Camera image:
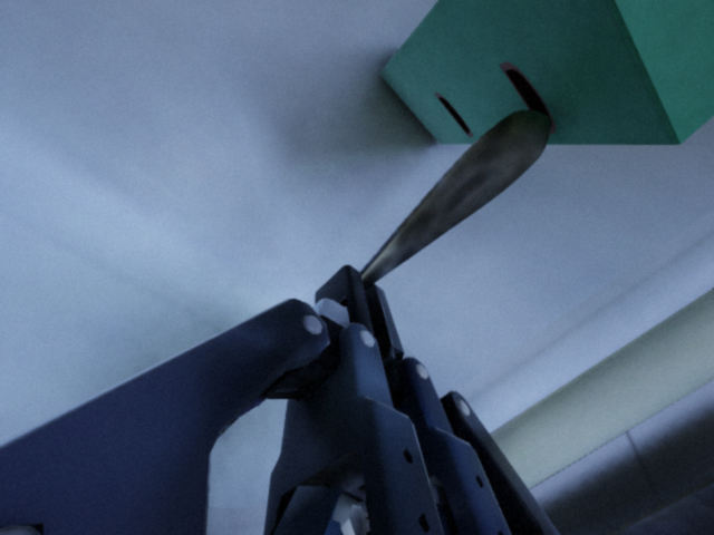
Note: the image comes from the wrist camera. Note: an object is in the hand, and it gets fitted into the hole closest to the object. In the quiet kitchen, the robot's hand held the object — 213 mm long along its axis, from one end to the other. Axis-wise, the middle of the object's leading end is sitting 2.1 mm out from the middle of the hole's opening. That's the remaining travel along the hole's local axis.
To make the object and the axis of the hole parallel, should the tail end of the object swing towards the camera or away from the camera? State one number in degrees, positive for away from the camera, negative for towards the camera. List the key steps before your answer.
If it were straight, the object would be seen about 63° from end-on
It's seen about 67° from end-on
Its tail end leans 67 - 63 = 4° away from the camera, so its leading end points towards the camera
Answer: -4
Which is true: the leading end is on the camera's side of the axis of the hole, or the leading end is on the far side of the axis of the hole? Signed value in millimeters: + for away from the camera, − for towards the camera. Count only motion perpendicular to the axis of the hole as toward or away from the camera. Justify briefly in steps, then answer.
Leading end at [547, 117], hole at [532, 99]
Gap along the axis ≈ 2.1 mm
Pushed straight in, it lands at [552, 112]
Its miss has a component of 3.9 px towards the camera
Scale that way ≈ 1.85 px/mm
Offset = 3.9 / 1.85 = 2.1 mm
Answer: -2.1
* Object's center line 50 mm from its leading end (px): [428, 221]
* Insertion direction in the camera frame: [0.67, -0.71, -0.23]
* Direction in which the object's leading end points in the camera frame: [0.71, -0.64, -0.30]
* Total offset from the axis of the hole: 8.3 mm
